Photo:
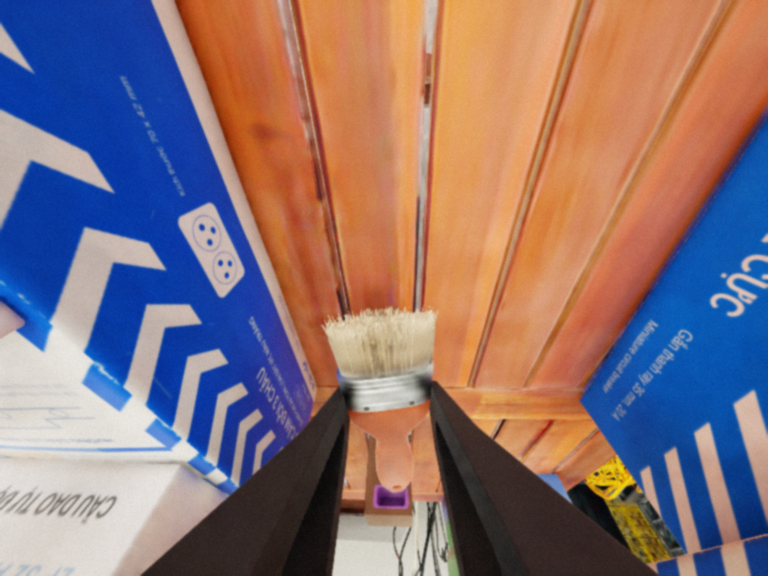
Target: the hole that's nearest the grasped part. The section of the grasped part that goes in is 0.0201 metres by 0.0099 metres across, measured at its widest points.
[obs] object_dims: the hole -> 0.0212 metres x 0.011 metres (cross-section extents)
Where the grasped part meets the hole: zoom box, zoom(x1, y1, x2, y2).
zoom(340, 420, 440, 520)
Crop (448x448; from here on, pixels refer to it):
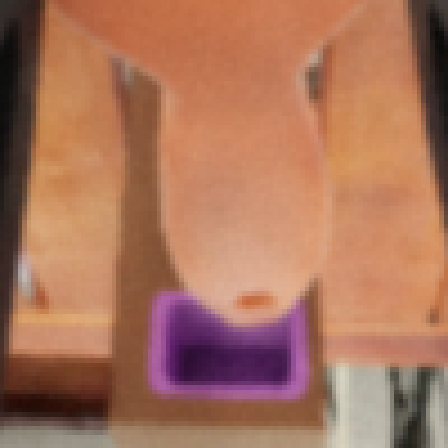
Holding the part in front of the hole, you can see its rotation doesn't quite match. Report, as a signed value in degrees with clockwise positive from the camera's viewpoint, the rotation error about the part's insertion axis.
-7.3 degrees
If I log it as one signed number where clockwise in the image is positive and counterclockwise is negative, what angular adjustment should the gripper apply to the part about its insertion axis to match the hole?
7.3°
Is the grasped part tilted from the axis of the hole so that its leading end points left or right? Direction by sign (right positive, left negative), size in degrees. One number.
0.0
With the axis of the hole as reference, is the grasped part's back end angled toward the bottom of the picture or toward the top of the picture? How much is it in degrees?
Up, 0.3 degrees
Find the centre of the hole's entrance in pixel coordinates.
(227, 342)
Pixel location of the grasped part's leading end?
(254, 297)
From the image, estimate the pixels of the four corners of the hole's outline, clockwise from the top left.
(167, 300), (289, 302), (291, 387), (164, 384)
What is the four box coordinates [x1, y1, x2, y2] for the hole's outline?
[164, 300, 291, 387]
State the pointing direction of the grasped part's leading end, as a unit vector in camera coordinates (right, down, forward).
[0.06, 0.81, 0.58]
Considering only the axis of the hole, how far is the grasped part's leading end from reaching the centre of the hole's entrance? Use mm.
Hard to tell from nearly end-on: probably 20 to 45 mm. A look from the side would help.
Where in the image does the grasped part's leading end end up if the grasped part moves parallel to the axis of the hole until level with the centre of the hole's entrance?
(258, 340)
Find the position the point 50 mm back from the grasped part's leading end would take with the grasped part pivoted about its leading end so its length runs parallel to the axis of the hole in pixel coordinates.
(241, 174)
